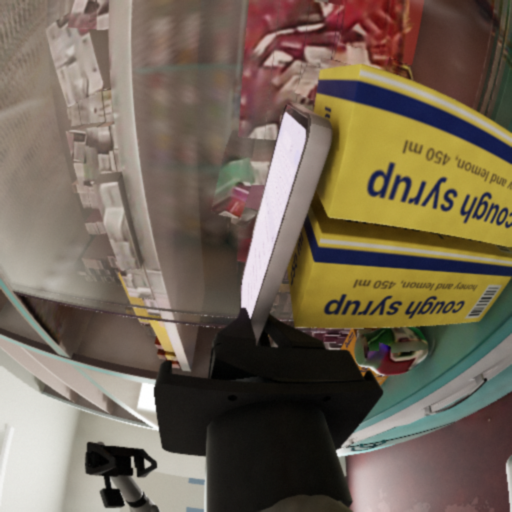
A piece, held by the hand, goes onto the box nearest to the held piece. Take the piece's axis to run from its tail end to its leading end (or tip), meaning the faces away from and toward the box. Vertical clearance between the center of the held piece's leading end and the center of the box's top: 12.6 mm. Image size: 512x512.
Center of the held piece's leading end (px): (277, 239)
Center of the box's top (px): (298, 249)
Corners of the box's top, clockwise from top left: (300, 178), (322, 232), (293, 328), (285, 259)
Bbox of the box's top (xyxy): [285, 178, 322, 328]
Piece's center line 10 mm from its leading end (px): (262, 237)
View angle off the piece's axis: 77.1 deg
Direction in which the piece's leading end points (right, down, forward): [0.98, 0.14, 0.15]
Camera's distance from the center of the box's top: 16.2 cm
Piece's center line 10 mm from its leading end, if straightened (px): (262, 238)
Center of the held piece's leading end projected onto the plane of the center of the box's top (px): (296, 241)

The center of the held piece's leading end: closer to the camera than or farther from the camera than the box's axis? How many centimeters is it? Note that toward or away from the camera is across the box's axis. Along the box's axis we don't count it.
Can't tell exactly from this view: probably between 0.2 cm farther and 1.5 cm farther. A closer look or another angle would help.

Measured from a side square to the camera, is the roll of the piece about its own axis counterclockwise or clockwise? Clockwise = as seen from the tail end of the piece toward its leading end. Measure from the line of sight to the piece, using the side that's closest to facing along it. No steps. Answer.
Clockwise

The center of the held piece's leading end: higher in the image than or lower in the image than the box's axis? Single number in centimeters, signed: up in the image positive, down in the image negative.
0.5

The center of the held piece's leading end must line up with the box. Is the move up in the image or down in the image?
Down

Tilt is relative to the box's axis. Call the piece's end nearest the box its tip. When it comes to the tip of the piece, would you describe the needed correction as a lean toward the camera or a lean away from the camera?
Toward

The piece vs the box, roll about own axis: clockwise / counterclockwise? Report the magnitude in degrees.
1.7 deg clockwise

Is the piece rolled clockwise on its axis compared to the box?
Yes

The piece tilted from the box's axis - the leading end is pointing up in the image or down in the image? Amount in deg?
4.1 deg down

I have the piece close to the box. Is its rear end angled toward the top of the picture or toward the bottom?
Top
